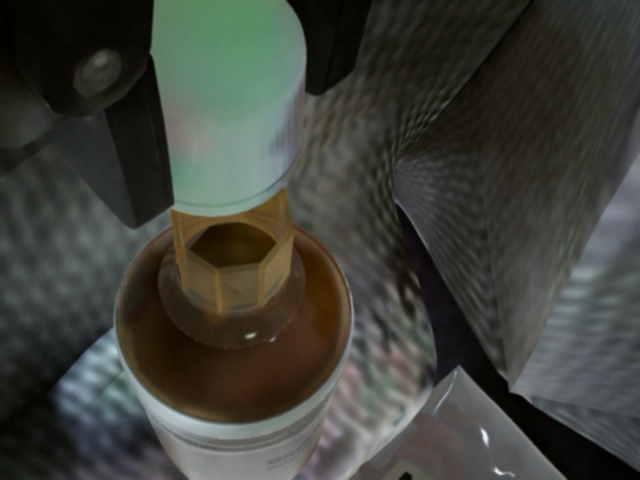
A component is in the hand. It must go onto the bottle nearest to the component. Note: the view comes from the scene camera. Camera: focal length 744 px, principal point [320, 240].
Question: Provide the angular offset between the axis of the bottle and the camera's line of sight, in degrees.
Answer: 29 degrees

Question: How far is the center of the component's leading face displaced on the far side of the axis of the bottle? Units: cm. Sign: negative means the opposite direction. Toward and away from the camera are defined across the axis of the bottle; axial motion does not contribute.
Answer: -0.04

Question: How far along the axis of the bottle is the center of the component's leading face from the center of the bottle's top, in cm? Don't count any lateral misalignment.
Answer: 2.89 cm

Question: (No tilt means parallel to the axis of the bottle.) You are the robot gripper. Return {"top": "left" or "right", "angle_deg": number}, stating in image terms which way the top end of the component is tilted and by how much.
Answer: {"top": "left", "angle_deg": 3}

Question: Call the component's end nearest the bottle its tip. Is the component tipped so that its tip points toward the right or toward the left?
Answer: Its tip points toward the right.

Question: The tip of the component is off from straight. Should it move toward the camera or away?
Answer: away

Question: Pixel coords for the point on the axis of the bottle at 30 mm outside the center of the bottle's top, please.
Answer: [230, 132]

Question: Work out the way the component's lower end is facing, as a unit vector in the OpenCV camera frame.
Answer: [-0.04, 0.49, 0.87]

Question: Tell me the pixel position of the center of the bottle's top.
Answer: [232, 217]

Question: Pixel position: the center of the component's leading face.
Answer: [213, 138]

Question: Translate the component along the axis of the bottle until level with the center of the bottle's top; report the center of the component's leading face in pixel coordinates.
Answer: [218, 220]
